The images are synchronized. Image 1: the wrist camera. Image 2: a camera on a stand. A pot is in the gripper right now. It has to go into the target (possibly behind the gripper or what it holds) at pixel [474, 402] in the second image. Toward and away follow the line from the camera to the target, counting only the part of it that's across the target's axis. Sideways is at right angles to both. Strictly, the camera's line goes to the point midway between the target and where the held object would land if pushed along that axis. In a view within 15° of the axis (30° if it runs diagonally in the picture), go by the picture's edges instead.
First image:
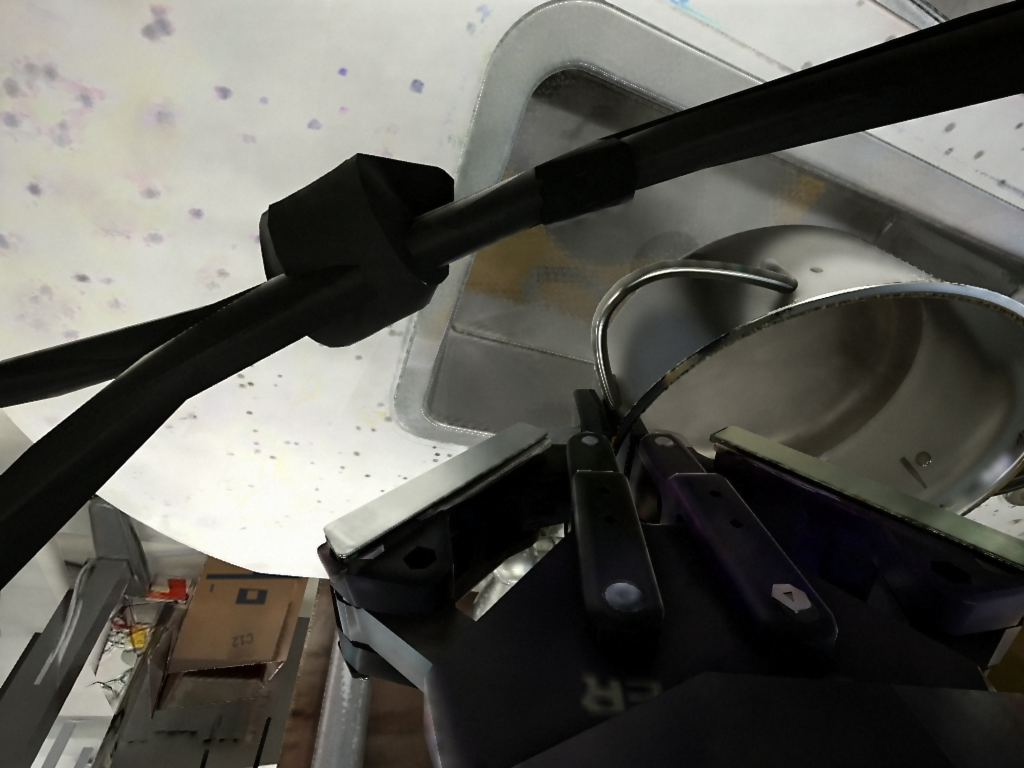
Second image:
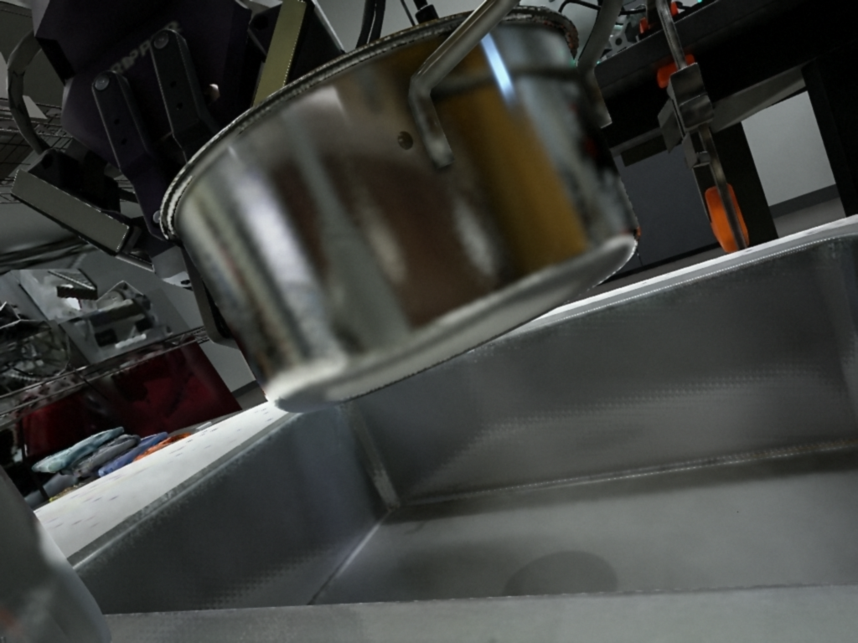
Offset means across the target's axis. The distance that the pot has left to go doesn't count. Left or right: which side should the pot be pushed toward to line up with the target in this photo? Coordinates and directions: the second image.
left
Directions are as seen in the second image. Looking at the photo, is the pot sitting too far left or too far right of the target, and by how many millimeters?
Too far right, 3.3 mm
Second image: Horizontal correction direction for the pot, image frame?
left
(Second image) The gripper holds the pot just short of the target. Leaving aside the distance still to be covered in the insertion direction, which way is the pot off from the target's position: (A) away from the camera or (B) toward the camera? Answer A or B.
A
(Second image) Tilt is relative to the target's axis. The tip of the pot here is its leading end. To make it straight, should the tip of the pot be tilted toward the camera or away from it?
The tip should be tilted 5° away from the camera.
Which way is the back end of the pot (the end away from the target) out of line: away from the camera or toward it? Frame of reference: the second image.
Away from the camera
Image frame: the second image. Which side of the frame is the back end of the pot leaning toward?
Left
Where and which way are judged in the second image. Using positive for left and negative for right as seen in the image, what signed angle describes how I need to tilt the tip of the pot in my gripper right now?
3°
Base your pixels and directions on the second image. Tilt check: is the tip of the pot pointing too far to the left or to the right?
right
